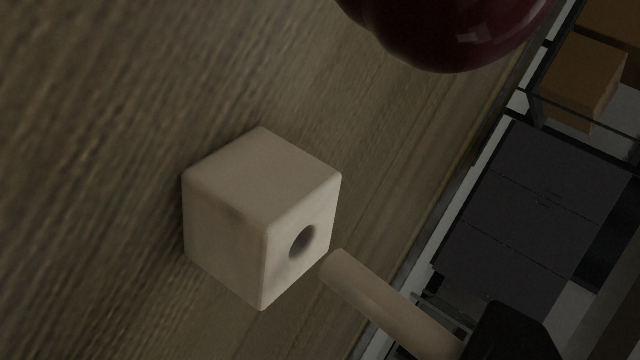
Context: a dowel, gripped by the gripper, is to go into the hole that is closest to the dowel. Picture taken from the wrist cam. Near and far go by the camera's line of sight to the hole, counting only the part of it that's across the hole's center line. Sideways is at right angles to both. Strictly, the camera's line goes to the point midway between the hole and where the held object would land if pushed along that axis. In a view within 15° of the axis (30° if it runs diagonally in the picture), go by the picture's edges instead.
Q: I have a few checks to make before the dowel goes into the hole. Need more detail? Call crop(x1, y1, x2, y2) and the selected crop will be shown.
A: crop(230, 100, 490, 360)
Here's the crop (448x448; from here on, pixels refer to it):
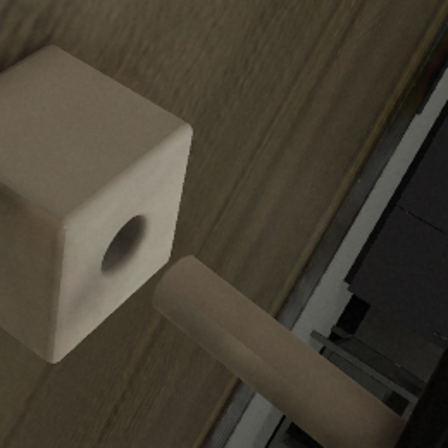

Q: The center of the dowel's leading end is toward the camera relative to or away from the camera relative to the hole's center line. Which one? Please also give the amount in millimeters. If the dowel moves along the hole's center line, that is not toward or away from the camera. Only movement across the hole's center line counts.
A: 3 mm toward

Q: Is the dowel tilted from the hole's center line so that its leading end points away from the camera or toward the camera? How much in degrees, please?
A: 2° away

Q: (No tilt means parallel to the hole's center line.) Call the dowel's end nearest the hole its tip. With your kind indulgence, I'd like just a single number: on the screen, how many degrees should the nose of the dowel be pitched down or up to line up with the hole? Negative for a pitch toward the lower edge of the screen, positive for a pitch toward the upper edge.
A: -4°

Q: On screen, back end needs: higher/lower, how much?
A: Higher, 4°

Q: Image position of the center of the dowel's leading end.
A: (172, 280)

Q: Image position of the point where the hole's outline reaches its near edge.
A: (115, 239)

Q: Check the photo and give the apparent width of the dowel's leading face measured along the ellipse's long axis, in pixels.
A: 64

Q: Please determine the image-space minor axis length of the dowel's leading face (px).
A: 23

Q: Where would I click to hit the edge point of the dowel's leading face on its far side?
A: (181, 286)

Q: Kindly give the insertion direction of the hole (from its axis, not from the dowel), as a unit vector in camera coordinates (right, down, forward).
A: [-0.79, -0.47, 0.40]

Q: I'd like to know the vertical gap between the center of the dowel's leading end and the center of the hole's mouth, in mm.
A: 10

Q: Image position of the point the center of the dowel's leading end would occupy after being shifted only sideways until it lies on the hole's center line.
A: (179, 282)

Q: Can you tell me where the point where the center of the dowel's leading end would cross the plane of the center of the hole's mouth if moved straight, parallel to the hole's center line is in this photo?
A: (117, 243)
